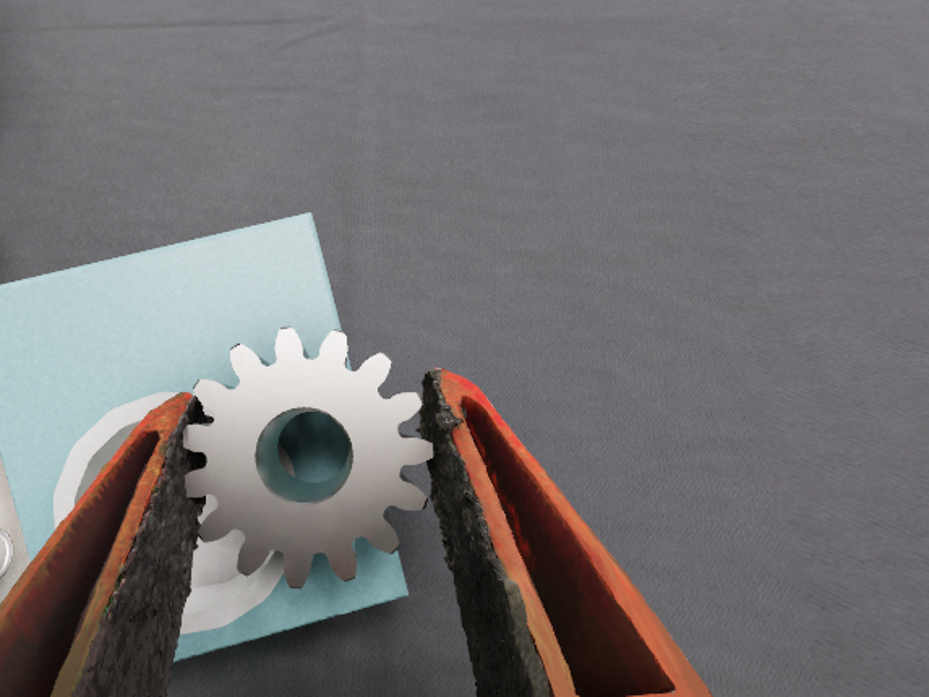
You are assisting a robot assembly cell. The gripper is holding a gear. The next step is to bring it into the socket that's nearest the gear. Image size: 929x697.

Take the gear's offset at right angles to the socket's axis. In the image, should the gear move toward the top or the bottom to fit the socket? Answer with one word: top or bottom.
bottom

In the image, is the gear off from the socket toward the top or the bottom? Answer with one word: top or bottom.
top

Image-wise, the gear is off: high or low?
High

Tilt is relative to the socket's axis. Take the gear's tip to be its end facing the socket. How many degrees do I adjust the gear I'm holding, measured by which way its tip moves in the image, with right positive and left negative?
-3°

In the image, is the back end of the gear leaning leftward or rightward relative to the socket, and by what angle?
Leftward, 3°

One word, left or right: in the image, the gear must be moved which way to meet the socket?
left

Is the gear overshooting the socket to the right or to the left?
right

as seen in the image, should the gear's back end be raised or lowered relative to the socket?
it should be lowered.

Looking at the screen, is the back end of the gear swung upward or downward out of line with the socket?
upward

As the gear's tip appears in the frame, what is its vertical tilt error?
Tip tilted down
